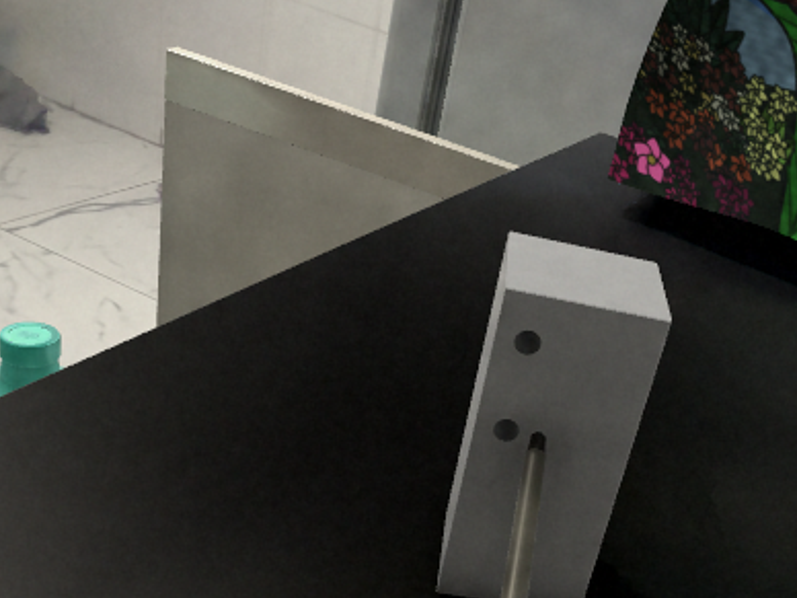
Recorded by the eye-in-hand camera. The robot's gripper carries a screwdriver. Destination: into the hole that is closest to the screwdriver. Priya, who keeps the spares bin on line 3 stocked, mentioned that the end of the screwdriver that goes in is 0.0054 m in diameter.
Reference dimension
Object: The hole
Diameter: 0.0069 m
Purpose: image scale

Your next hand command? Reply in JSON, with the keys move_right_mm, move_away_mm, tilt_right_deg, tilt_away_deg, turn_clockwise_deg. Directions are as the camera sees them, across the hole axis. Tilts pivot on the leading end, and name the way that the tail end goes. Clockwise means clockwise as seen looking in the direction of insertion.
{"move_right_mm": -8.5, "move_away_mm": 0.7, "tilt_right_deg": 4, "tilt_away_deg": 5, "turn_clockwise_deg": 0}

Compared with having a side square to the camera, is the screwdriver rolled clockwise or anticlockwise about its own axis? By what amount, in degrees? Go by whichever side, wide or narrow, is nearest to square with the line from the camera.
Hard to tell from this view: somewhere between 13 deg clockwise and 15 deg anticlockwise. I'd look again from closer, or from another side.

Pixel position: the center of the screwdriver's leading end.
[538, 433]

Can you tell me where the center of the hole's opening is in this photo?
[506, 430]

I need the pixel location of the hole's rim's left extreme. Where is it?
[492, 430]

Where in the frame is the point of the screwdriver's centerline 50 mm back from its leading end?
[521, 540]

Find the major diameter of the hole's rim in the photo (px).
26 px

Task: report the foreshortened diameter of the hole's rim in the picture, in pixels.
22 px

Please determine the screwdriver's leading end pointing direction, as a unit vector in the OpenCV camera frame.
[0.02, -0.41, 0.91]

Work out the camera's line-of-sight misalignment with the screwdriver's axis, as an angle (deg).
28 deg

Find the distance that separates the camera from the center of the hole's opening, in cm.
26.9 cm

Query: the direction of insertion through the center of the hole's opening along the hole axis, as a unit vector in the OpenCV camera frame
[-0.05, -0.49, 0.87]

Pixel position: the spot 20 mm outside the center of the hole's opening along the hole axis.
[504, 474]

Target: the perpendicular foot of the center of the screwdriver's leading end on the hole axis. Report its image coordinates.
[505, 434]

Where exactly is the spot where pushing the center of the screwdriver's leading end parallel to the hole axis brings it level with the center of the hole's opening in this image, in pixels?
[538, 428]
